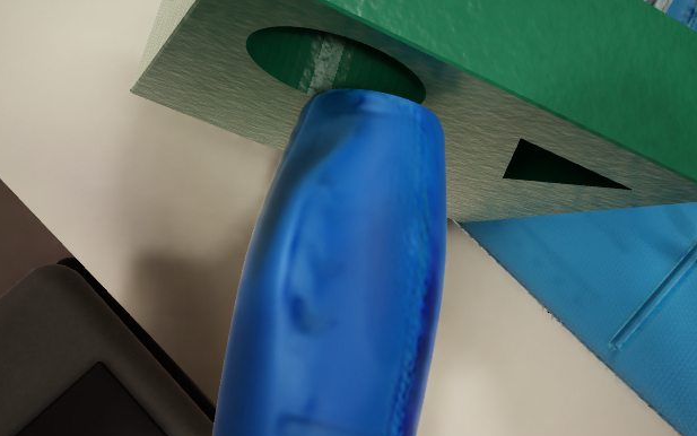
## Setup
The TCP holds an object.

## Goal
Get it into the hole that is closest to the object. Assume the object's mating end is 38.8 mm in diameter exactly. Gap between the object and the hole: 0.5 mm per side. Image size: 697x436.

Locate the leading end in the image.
[375, 110]
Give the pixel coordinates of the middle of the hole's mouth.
[335, 73]
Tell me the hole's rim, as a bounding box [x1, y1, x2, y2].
[246, 26, 425, 111]
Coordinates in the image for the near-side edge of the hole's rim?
[342, 36]
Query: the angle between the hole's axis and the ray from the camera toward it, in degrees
70
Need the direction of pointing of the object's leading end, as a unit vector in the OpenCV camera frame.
[0.19, -0.97, 0.17]
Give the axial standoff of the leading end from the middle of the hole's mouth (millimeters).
6
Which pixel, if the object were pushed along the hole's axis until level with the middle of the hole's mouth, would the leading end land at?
[382, 86]
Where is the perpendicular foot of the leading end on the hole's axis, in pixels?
[328, 96]
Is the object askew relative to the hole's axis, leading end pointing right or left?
Left
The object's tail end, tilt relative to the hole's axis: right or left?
Right
